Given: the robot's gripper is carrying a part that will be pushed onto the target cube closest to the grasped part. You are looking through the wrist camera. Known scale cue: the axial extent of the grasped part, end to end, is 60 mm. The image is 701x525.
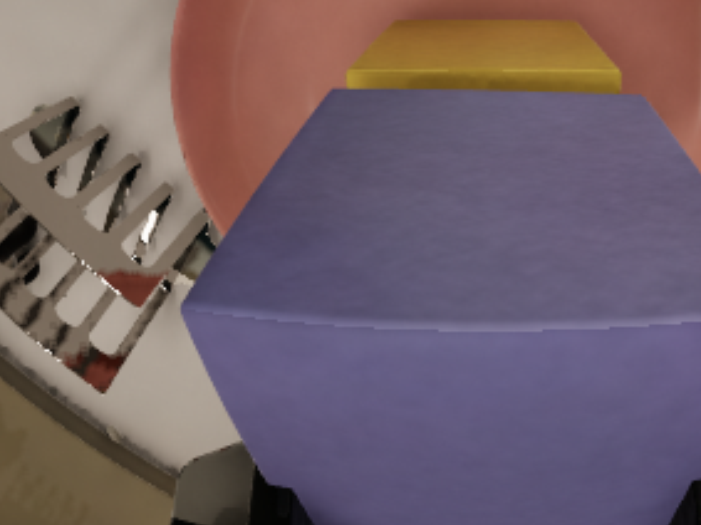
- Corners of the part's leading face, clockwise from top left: [329, 86], [645, 92], [608, 323], [362, 322]
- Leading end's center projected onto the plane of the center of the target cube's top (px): [485, 194]
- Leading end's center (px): [485, 224]
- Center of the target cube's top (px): [483, 197]
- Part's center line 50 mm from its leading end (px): [489, 429]
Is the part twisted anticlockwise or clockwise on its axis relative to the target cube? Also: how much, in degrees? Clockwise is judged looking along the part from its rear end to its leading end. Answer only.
Clockwise, 1 degree
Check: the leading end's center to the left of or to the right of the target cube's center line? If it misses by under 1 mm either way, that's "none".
none
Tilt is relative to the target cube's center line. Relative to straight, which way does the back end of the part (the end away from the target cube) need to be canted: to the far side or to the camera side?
Camera side
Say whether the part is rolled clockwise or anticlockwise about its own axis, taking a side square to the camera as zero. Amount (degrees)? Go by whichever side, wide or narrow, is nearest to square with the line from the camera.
0 degrees
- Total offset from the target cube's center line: 0.001 m
